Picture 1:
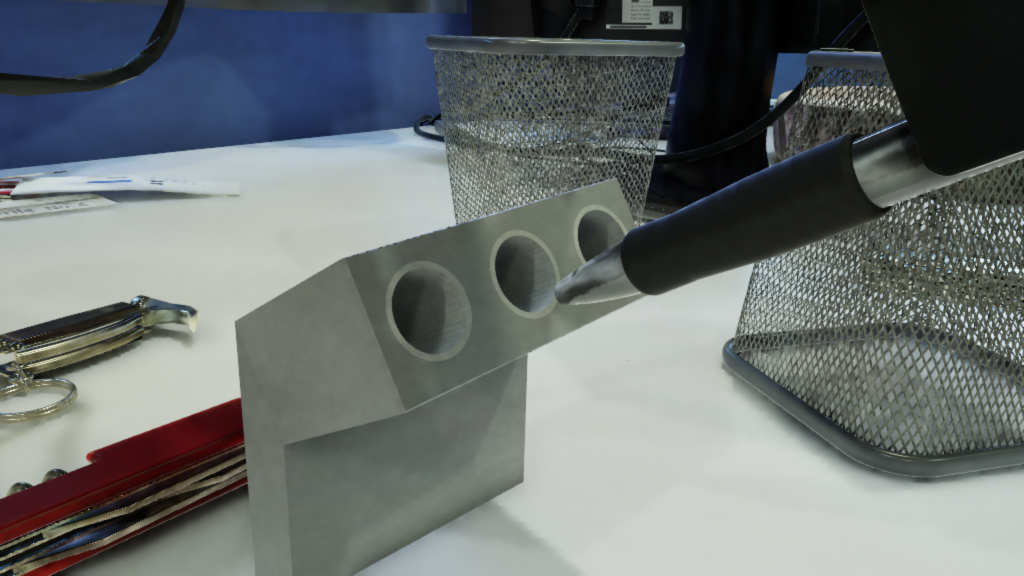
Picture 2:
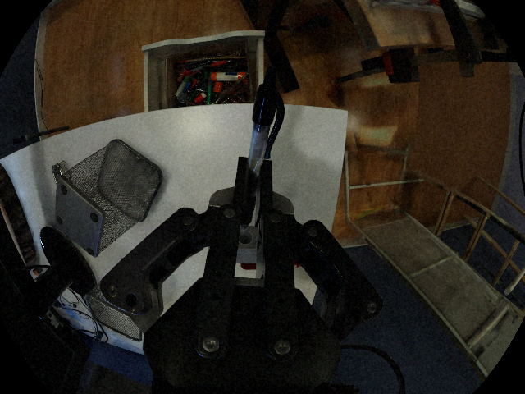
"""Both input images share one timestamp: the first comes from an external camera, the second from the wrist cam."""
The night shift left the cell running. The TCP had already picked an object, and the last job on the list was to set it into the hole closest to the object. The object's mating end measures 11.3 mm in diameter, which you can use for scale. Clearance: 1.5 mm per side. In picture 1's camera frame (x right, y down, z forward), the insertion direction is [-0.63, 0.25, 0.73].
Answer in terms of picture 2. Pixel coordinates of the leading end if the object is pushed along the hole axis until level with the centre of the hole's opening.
[243, 232]
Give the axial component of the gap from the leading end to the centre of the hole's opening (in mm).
5.2 mm
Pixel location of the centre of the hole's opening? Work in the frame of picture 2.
[245, 237]
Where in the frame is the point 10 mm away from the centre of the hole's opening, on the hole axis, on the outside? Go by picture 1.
[564, 258]
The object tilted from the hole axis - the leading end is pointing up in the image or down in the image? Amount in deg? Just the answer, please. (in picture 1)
down, 1 degree
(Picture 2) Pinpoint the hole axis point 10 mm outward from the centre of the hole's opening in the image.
[245, 232]
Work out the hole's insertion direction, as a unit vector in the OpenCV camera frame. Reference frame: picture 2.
[-0.15, 0.61, 0.78]
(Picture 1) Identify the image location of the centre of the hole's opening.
[526, 273]
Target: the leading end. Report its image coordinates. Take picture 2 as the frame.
[243, 229]
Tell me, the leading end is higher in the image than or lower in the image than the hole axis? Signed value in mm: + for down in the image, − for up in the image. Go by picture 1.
5.7
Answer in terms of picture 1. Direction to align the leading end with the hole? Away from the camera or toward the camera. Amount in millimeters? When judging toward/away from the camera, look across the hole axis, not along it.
toward, 1.5 mm
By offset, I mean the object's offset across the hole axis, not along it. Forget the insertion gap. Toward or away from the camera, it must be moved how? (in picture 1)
Toward the camera
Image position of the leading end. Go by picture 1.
[563, 293]
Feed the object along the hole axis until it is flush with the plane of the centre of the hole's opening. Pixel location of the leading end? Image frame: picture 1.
[543, 300]
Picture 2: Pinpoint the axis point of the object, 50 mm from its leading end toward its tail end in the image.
[248, 198]
